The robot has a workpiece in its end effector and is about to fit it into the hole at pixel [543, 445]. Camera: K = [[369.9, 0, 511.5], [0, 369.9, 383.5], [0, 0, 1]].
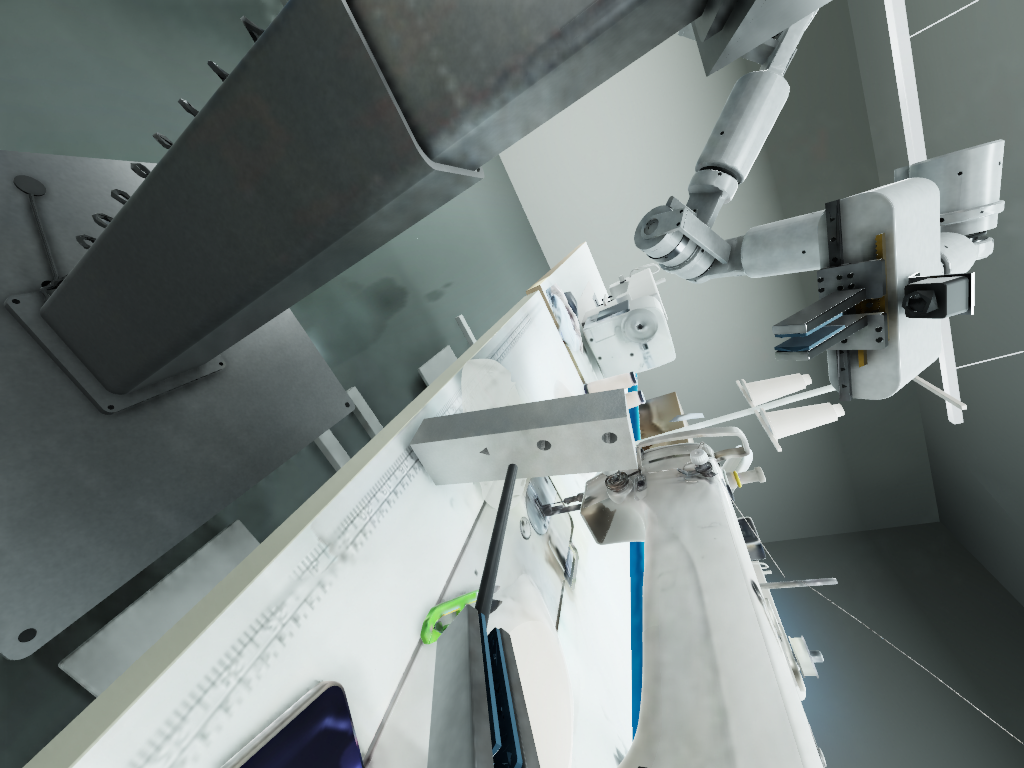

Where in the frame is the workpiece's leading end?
(512, 467)
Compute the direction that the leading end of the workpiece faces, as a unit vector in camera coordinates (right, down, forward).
[0.13, -0.38, 0.92]
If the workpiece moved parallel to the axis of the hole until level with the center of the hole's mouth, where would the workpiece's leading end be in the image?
(518, 445)
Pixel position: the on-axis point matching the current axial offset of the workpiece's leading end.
(540, 467)
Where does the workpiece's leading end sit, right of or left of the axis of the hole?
Left
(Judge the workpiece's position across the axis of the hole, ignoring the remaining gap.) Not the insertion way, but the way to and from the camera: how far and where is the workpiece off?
6 mm too far from the camera
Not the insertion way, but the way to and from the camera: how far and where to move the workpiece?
6 mm closer to the camera
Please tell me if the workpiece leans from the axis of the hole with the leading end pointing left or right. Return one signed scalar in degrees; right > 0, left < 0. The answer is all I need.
-1
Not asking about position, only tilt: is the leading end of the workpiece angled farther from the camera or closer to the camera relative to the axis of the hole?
Farther
